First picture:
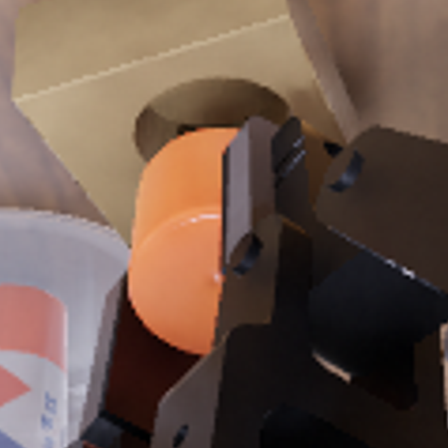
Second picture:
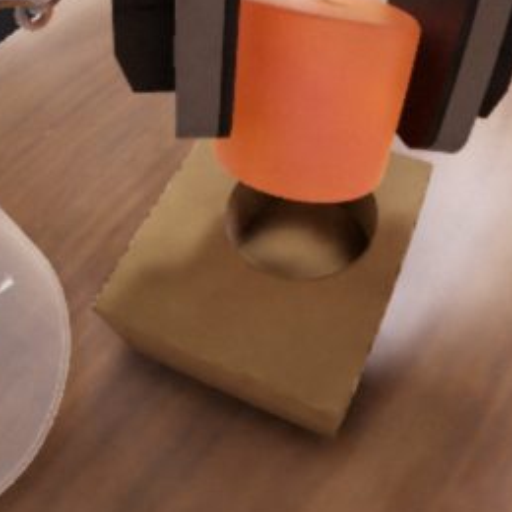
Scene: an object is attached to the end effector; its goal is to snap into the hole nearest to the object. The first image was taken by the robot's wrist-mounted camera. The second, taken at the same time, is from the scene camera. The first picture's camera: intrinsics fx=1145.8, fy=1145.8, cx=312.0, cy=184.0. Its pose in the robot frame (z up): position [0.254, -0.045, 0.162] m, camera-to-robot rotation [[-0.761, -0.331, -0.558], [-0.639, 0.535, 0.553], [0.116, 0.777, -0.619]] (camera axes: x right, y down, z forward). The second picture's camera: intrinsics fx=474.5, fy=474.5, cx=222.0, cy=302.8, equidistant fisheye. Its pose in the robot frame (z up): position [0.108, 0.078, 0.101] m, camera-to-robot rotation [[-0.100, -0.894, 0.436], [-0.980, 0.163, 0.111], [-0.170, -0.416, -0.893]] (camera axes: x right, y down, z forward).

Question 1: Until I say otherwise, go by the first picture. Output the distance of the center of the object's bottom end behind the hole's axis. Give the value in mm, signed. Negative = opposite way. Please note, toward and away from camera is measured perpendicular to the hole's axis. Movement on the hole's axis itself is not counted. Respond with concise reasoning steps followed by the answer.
The first picture: leading end at (221,201), hole at (215,134)
The second picture: leading end at (298,153), hole at (301,210)
Let g be the gap along the axis, d the offset away from the first picture's camera, and s the offset to the right in the first picture
s ≈ -0.1 mm
In the first picture it looks 11.1 mm out along the axis: 0.75 g + 0.66 d = 11.1
In the second picture it looks 9.1 mm out along the axis: 0.59 g - 0.6 d - 0.54 s = 9.1
Solving: g = 15.0 mm, d = -0.3 mm
=> -0.3
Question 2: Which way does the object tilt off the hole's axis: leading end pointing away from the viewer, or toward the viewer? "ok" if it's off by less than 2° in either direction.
away
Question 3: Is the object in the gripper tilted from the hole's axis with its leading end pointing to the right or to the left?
right
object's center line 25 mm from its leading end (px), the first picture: (219,288)
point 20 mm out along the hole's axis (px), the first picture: (223,226)
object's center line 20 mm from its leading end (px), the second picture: (319,31)
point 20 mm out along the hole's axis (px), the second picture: (296,132)
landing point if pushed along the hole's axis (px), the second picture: (302,208)
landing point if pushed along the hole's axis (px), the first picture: (215,132)
